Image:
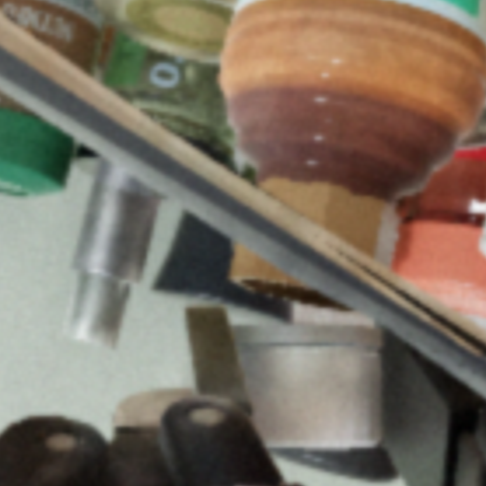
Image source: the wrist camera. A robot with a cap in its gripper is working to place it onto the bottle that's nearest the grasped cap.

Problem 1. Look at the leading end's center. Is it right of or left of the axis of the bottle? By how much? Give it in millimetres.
left, 0.3 mm

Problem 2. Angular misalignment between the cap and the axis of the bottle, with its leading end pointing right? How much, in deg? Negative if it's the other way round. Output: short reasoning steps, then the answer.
Leading end at [294, 329]
10 mm back along its center line: [296, 388]
If it were straight, that would be at [282, 386]
The difference has a component of 13.8 px right
At about 5.92 px/mm, that's 13.8 / 5.92 = 2.3 mm
Its tail end leans asin(2.3 / 10) = 13° that way, so its leading end points left
Answer: -13
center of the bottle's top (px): [303, 295]
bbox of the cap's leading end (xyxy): [208, 322, 383, 335]
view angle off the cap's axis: 86 degrees
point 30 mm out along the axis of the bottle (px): [264, 481]
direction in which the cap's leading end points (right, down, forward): [0.01, -0.97, 0.22]
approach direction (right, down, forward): [0.24, -0.95, 0.18]
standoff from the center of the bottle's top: 4.6 mm
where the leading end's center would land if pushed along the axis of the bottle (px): [299, 304]
